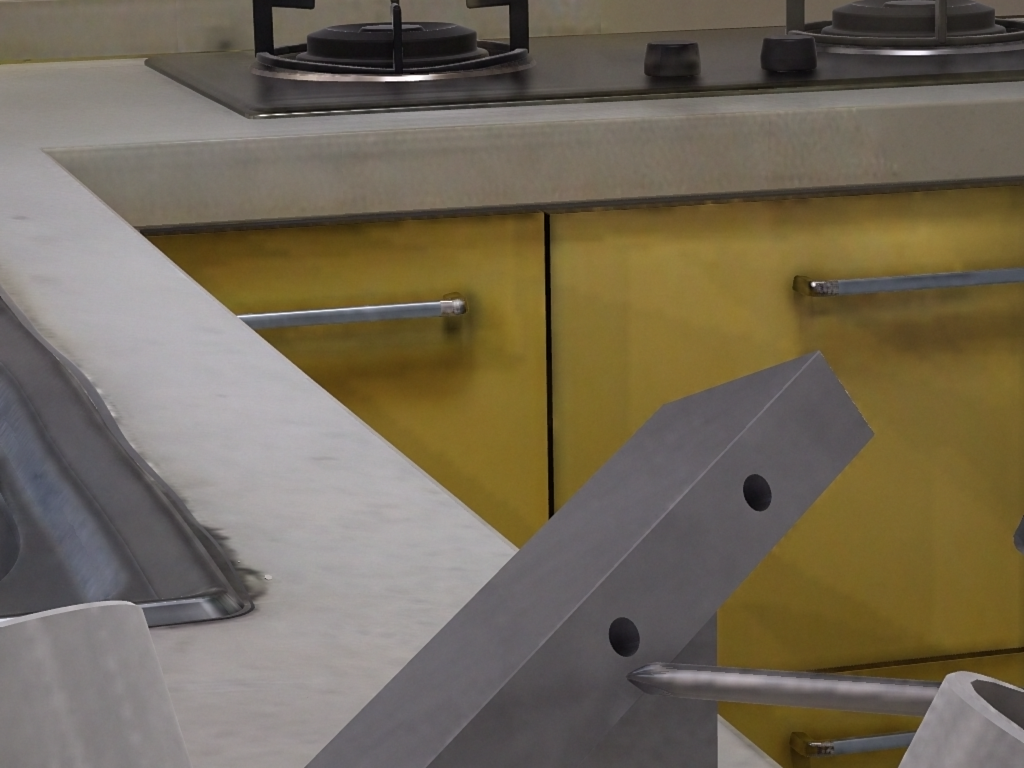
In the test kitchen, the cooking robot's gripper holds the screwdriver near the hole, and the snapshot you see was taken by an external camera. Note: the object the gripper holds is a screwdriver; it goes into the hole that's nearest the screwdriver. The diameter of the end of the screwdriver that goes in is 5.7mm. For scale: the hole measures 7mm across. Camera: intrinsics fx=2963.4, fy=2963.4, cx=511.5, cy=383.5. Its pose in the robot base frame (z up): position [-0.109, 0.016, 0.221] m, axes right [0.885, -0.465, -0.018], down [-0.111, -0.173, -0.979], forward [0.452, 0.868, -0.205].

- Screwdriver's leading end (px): [627, 676]
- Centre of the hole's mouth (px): [624, 637]
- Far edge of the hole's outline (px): [639, 633]
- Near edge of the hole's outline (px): [609, 640]
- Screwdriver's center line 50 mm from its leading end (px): [854, 692]
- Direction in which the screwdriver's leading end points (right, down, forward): [-0.70, 0.02, 0.72]
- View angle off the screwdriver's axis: 46 degrees
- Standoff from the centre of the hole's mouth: 3 mm
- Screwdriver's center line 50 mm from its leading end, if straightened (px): [827, 628]
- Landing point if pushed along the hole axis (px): [618, 679]
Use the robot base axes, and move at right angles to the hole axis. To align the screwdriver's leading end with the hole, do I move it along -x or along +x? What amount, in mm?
+x, 3 mm
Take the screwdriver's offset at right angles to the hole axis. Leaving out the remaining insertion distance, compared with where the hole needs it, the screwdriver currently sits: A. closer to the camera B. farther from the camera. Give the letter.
A
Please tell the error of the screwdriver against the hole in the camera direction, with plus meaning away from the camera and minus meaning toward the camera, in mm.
-4 mm
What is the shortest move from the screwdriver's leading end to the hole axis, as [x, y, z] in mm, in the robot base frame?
[3.2, 3.3, 6.2]
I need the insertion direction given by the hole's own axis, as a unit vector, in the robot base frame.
[-0.21, 0.90, -0.37]
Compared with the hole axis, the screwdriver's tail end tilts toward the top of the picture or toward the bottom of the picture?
Down
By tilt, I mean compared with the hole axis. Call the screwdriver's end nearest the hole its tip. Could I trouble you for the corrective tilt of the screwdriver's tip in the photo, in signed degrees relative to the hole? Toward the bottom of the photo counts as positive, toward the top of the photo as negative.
+13°
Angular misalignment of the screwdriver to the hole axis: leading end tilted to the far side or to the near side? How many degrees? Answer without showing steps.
Near side, 4 degrees
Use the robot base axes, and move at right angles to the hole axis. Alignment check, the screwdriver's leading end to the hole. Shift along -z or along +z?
+z
